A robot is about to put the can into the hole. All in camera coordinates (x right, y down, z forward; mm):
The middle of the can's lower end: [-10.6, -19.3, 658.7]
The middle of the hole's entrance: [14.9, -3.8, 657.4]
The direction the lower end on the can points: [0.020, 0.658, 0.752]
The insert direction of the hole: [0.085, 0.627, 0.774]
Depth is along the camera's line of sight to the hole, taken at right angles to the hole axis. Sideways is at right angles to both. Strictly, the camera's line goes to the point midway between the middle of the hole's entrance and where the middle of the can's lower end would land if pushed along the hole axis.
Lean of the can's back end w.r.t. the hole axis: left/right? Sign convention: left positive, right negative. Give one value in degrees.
-4
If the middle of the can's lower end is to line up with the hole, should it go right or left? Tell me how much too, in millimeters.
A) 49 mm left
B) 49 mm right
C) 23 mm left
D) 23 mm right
D
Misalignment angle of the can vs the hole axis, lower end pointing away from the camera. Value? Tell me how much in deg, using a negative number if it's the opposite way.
-2
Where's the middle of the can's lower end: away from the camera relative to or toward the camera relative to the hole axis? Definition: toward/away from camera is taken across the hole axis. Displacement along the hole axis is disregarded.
Away
